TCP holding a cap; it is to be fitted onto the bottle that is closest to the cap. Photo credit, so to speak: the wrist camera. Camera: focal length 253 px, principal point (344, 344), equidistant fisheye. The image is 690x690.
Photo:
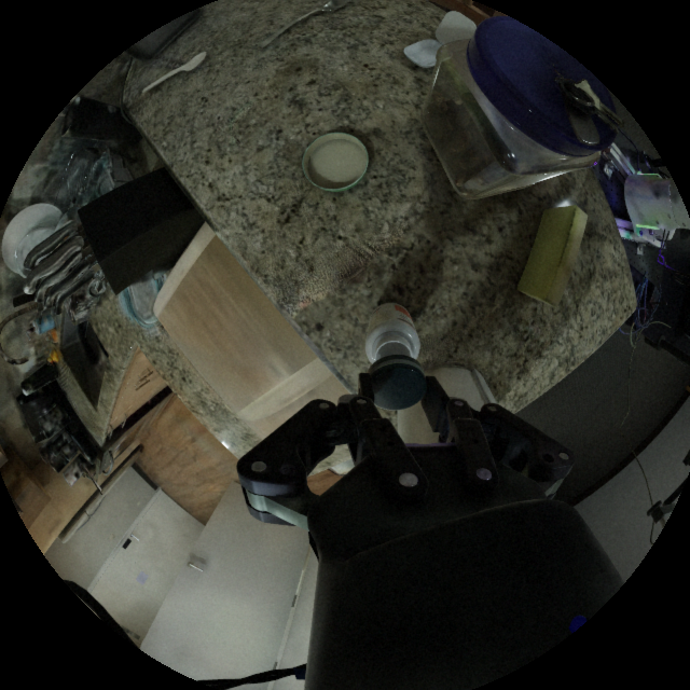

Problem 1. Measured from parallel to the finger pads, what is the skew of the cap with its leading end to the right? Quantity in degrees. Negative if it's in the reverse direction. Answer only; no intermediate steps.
+2

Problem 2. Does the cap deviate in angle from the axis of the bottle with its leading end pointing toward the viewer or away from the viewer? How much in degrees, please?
14° toward

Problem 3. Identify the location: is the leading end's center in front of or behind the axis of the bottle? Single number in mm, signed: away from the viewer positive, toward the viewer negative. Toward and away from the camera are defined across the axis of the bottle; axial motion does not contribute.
-3
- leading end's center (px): (395, 377)
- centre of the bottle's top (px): (393, 358)
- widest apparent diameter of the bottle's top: 38 px
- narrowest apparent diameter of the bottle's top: 35 px
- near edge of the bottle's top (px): (392, 340)
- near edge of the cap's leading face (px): (393, 354)
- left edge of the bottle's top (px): (374, 360)
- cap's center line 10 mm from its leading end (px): (396, 387)
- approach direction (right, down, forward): [0.14, -0.37, 0.92]
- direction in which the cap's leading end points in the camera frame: [0.08, -0.57, 0.82]
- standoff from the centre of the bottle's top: 38 mm
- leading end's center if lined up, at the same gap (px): (395, 381)
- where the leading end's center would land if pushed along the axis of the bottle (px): (393, 354)
